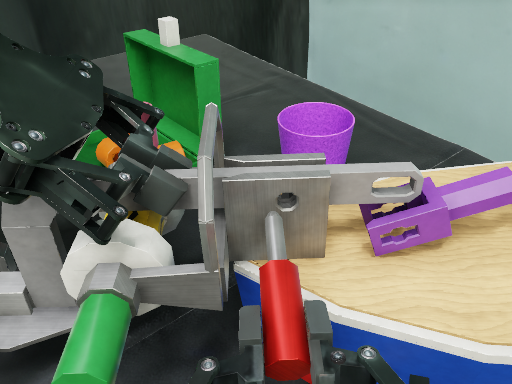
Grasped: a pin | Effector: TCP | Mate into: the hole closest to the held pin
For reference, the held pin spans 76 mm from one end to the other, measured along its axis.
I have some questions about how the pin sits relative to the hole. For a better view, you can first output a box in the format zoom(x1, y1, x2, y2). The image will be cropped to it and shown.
zoom(220, 150, 330, 260)
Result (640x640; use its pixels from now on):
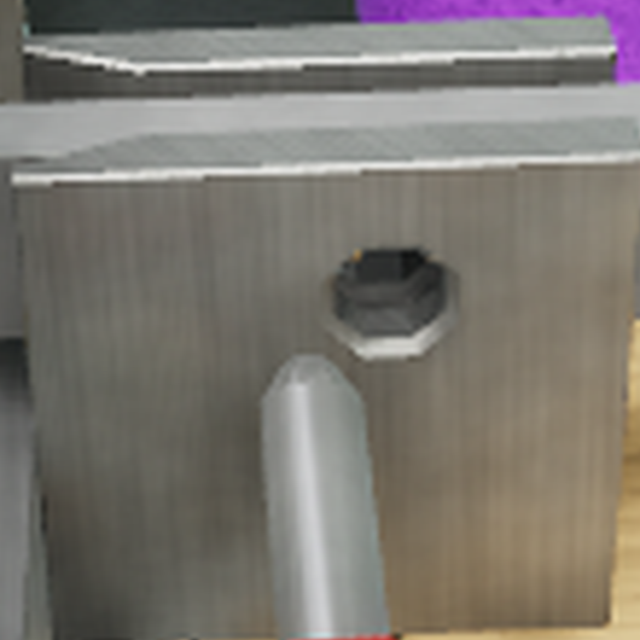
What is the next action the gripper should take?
Swing the pin's back end 8° toward the viewer, pivoting on its leading end. Shift the pin 7 mm to the right and 3 mm toward the viewer. Then guide it straight in.
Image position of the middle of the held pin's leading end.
[307, 370]
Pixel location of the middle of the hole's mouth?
[391, 301]
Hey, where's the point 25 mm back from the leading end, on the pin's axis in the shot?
[330, 614]
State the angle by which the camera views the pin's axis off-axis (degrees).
46°
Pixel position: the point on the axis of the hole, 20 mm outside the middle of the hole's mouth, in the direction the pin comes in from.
[410, 460]
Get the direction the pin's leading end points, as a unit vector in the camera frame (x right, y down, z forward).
[-0.04, -0.69, 0.73]
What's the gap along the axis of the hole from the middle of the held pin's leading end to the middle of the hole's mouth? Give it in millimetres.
5 mm
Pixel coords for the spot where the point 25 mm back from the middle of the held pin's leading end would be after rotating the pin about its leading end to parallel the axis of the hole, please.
[322, 583]
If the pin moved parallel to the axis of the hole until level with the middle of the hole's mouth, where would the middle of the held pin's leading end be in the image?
[304, 334]
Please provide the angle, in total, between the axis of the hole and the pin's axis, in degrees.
8°
